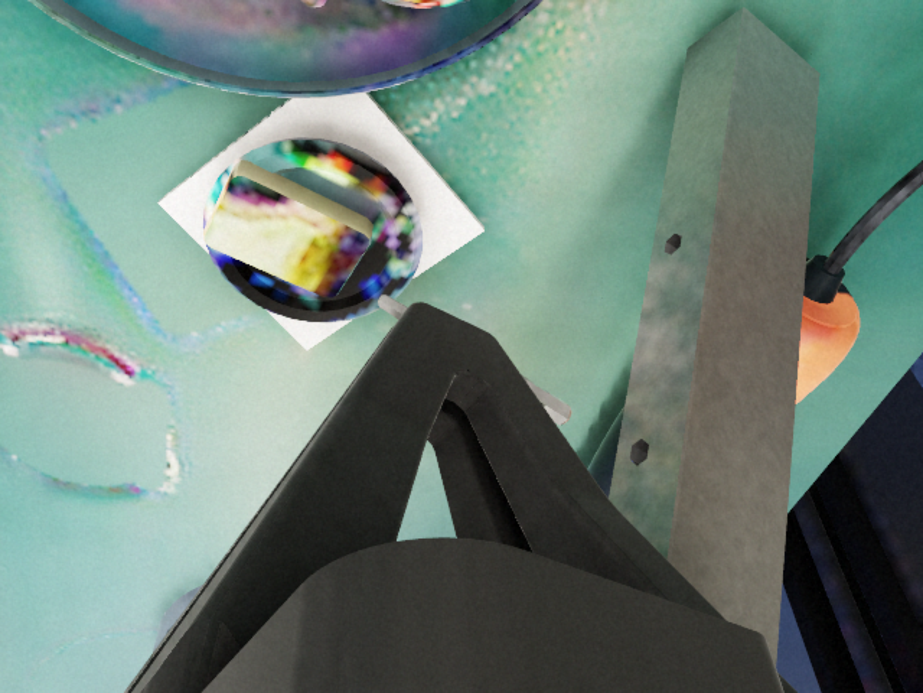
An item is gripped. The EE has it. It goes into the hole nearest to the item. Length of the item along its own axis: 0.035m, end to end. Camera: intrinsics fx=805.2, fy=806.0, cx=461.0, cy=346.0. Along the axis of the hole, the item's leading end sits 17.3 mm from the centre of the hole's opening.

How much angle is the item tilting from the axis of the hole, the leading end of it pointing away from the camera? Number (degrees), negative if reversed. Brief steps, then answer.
If it were straight, the item would be seen about 58° from end-on
It's seen about 65° from end-on
Its tail end leans 65 - 58 = 7° further from the camera, so its leading end points nearer to the camera
So: -7
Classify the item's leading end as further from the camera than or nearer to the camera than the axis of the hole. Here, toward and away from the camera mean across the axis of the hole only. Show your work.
Leading end at (567, 416), hole at (639, 452)
Gap along the axis ≈ 17.3 mm
Pushed straight in, it lands at (646, 457)
Its miss has a component of 9.1 px nearer to the camera
Scale that way ≈ 3.82 px/mm
Offset = 9.1 / 3.82 = 2.4 mm
So: Nearer
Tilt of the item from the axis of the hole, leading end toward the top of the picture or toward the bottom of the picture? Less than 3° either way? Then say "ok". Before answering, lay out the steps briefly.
Leading end at (567, 416)
30 mm back along its center line: (408, 317)
If it were straight, that would be at (407, 334)
The difference has a component of 16.1 px toward the top of the picture
At about 6.92 px/mm, that's 16.1 / 6.92 = 2.3 mm
Its tail end leans asin(2.3 / 30) = 4° that way, so its leading end points toward the bottom of the picture
So: Down
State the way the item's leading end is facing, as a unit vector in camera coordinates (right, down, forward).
[0.81, 0.51, 0.28]
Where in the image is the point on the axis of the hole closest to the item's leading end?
(560, 411)
